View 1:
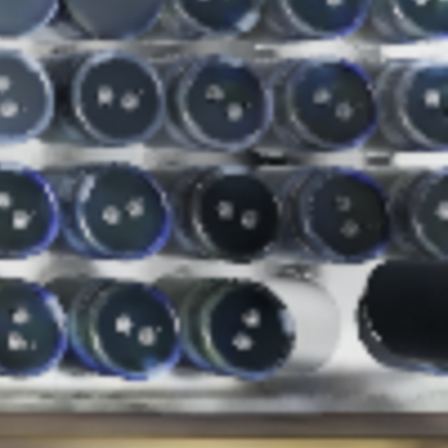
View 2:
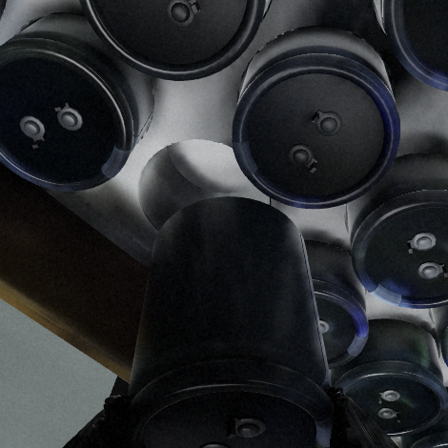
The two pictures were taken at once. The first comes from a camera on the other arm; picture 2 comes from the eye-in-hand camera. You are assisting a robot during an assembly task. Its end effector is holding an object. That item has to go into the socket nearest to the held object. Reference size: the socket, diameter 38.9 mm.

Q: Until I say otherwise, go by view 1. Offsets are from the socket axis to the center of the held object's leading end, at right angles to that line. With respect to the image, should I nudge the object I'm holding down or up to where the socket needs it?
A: down

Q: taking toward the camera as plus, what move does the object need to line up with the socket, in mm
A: +6.0 mm

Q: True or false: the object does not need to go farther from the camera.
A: True

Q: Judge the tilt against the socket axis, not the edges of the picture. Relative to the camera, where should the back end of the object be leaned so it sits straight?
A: Toward the camera

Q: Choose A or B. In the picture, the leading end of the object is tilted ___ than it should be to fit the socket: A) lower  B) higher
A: A
